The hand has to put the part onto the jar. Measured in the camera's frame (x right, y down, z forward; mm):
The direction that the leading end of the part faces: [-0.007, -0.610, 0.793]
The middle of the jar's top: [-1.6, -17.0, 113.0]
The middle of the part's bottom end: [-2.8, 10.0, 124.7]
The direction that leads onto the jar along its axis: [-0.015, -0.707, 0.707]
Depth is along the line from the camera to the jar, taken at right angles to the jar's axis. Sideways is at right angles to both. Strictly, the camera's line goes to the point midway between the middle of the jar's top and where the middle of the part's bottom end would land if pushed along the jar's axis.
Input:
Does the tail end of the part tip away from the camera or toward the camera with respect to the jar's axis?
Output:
Toward
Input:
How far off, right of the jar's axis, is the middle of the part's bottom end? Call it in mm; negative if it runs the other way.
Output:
-1
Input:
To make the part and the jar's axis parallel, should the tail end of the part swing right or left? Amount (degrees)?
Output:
0°
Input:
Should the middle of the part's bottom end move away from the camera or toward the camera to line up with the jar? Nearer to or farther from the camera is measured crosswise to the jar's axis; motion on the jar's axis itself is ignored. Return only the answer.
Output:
Toward
